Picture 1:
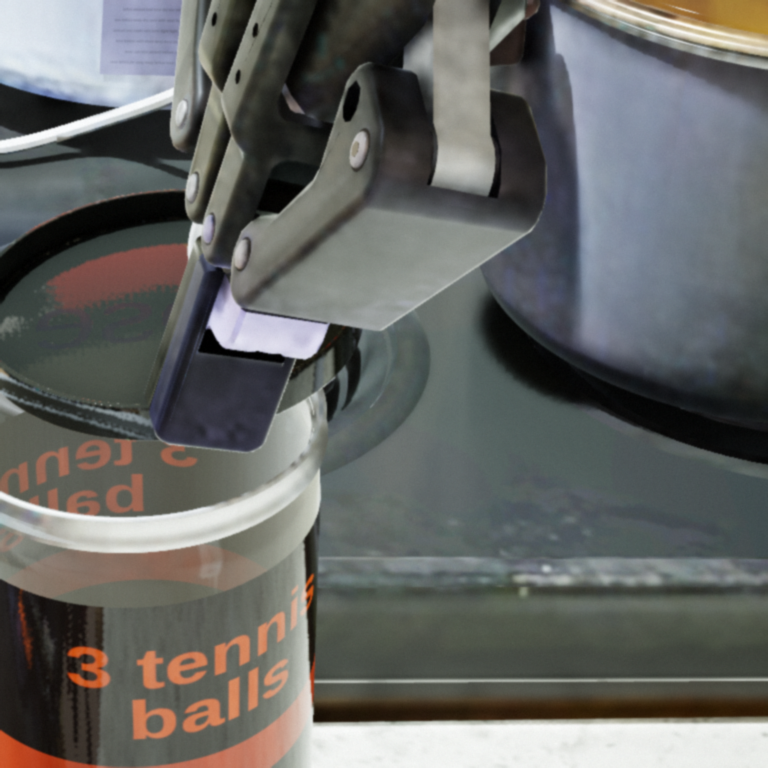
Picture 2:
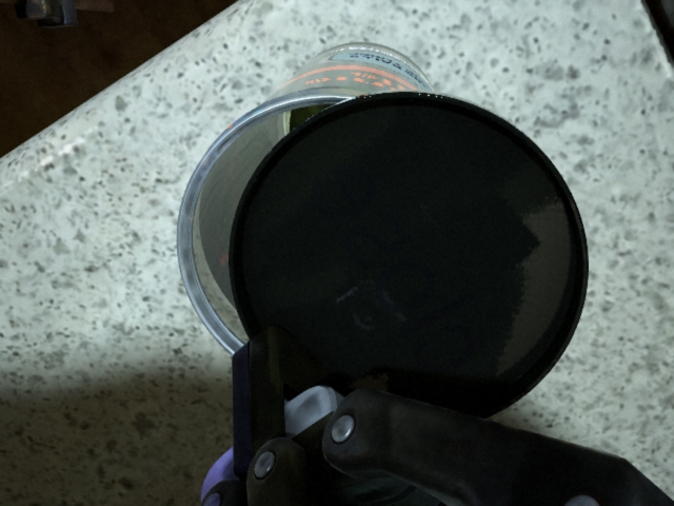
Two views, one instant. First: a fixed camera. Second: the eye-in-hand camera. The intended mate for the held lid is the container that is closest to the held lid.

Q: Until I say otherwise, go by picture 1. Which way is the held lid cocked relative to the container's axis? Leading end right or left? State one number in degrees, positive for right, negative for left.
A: 4
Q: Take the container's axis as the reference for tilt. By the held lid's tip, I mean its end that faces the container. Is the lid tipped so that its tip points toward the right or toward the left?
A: Its tip points toward the right.
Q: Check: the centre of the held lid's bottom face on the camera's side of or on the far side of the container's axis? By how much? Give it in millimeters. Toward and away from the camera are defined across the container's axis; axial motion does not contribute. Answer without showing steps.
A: far side, 15 mm
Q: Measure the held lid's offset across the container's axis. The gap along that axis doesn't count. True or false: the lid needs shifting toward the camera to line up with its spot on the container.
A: True
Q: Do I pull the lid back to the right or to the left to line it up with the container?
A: left
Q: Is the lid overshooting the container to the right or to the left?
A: right
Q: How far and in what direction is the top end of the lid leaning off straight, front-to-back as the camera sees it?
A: 3° toward the camera
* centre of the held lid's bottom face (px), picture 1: [171, 323]
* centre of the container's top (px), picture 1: [132, 404]
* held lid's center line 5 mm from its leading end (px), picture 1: [169, 302]
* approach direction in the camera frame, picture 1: [-0.05, 0.83, 0.55]
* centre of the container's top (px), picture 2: [332, 255]
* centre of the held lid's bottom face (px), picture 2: [404, 263]
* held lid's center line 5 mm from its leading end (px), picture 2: [403, 270]
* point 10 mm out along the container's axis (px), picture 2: [329, 270]
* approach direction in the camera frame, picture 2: [0.06, -0.33, 0.94]
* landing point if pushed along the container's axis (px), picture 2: [403, 250]
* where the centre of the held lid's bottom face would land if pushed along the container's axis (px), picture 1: [172, 361]
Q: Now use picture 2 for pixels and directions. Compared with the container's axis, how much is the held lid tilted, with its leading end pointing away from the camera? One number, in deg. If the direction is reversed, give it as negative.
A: 2
